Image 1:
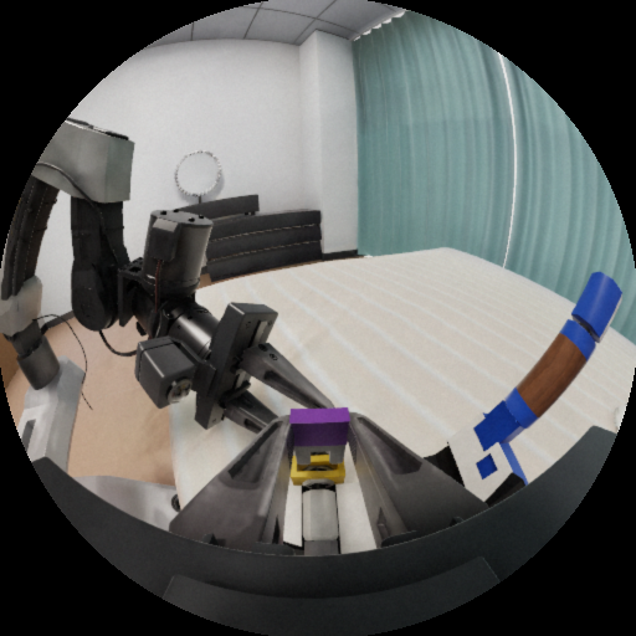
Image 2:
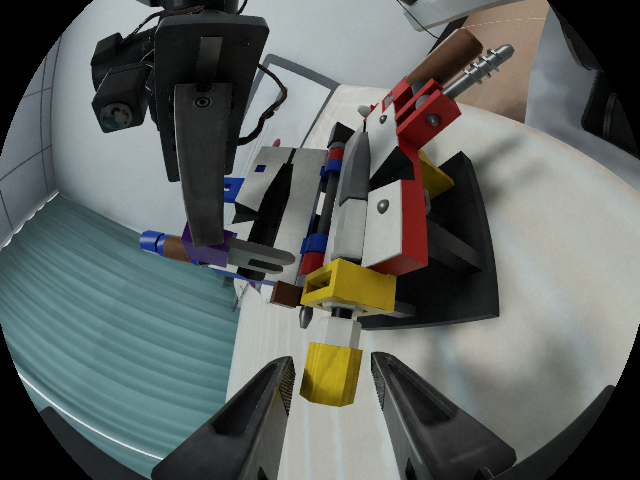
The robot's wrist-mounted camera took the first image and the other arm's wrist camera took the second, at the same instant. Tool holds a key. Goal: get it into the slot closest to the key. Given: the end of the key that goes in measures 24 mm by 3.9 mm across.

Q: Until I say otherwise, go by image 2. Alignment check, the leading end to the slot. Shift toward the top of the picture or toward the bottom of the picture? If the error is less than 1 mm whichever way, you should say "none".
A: down
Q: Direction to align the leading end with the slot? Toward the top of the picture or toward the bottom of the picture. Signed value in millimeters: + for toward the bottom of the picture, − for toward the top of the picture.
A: +3
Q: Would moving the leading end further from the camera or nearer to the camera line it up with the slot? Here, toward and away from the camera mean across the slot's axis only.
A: nearer
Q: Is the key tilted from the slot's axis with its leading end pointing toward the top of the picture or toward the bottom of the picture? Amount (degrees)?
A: up, 5.8°
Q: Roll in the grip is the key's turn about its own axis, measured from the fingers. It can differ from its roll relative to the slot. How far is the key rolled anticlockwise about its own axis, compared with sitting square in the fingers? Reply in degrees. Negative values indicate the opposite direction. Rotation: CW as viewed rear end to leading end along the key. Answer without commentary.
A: -0.7
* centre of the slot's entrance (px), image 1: (317, 466)
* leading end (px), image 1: (320, 463)
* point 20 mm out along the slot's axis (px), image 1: (316, 453)
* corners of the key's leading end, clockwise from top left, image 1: (299, 461), (340, 460), (341, 464), (298, 465)
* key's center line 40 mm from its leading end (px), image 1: (319, 419)
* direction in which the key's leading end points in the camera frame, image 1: [0.01, 0.91, 0.42]
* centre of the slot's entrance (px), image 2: (317, 283)
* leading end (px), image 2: (287, 266)
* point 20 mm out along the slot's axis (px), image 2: (272, 268)
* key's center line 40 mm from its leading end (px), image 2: (193, 242)
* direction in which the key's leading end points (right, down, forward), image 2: [0.90, 0.25, 0.35]
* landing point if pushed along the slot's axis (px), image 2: (317, 276)
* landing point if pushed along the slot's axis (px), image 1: (320, 471)
